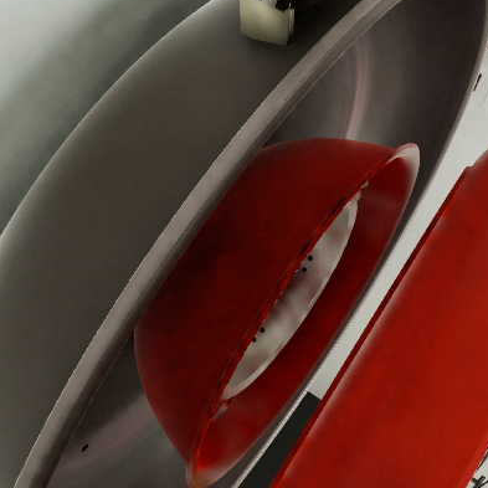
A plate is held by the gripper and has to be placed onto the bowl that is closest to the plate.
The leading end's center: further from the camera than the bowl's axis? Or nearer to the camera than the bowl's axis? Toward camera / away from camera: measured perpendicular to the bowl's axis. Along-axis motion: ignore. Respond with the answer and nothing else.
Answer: nearer
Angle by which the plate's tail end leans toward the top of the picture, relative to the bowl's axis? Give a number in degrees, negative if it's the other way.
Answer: 1
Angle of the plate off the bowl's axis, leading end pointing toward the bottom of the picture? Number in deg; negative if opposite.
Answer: 1
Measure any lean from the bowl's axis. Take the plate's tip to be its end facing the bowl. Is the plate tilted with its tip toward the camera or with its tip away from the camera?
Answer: It's tilted 4° with its tip toward the camera.
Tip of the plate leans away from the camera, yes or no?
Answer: No
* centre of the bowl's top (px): (320, 314)
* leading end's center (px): (358, 344)
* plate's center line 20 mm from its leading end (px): (405, 373)
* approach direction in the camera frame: [-0.85, -0.51, 0.15]
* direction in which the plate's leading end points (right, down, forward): [-0.85, -0.52, 0.08]
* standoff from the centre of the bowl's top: 22.6 mm
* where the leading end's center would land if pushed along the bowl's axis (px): (307, 311)
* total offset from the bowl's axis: 29.2 mm
